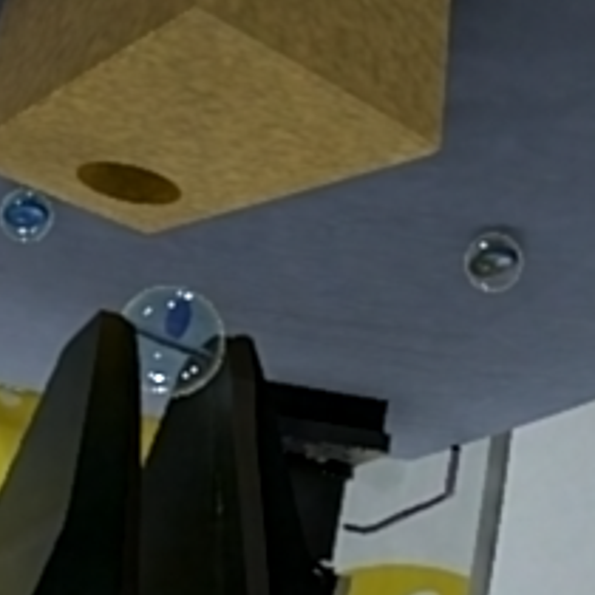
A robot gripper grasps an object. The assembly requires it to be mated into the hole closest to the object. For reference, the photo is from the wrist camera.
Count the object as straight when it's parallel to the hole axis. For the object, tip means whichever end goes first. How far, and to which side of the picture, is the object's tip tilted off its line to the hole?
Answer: 9° to the right
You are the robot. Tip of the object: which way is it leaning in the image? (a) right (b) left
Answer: a
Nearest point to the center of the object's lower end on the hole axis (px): [104, 289]
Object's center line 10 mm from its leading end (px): [160, 362]
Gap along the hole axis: 16 mm
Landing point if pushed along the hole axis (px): [211, 176]
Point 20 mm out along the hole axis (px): [98, 318]
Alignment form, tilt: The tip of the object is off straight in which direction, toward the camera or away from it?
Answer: The tip is off straight by 16° toward the camera.
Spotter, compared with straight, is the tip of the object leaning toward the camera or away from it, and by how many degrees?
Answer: Toward the camera, 16°
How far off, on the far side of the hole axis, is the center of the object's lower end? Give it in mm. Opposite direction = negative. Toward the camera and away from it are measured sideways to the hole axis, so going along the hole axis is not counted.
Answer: -10
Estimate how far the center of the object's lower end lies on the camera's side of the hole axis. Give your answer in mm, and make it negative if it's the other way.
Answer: 10
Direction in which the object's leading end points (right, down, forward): [0.36, -0.93, 0.07]
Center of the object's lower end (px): [189, 289]
